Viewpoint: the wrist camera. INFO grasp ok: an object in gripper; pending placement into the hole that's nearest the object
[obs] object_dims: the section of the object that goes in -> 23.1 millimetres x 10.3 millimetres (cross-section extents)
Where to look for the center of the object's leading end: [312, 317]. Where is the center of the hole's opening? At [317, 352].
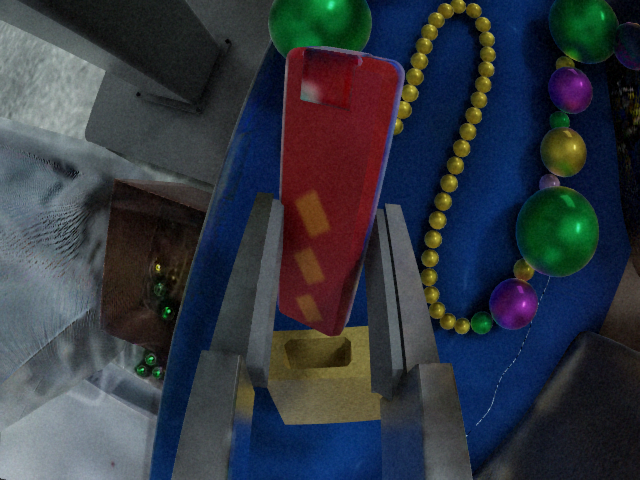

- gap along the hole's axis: 24 mm
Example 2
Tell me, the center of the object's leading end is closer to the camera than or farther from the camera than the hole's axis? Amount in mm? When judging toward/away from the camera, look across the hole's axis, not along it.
closer, 1 mm
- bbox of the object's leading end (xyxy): [276, 294, 348, 341]
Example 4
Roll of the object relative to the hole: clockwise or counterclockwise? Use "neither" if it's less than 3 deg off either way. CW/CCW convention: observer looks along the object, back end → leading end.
clockwise
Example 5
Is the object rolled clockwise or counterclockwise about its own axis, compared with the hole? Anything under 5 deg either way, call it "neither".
clockwise
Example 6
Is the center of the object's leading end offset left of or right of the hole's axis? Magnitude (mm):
0 mm
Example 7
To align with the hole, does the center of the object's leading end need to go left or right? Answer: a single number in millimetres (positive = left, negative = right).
0
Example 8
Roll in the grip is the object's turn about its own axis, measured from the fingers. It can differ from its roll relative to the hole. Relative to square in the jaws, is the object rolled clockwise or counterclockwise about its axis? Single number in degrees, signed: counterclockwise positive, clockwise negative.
-27
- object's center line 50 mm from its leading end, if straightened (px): [294, 183]
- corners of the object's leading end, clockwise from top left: [290, 294], [348, 321], [335, 341], [276, 312]
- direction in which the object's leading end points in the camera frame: [-0.10, 0.77, 0.63]
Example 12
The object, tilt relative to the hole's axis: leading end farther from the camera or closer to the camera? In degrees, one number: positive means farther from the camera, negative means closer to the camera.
1
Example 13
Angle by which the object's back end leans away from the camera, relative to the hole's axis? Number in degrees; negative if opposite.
-1
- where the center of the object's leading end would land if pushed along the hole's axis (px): [317, 354]
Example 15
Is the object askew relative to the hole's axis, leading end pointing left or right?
left
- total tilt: 9 deg
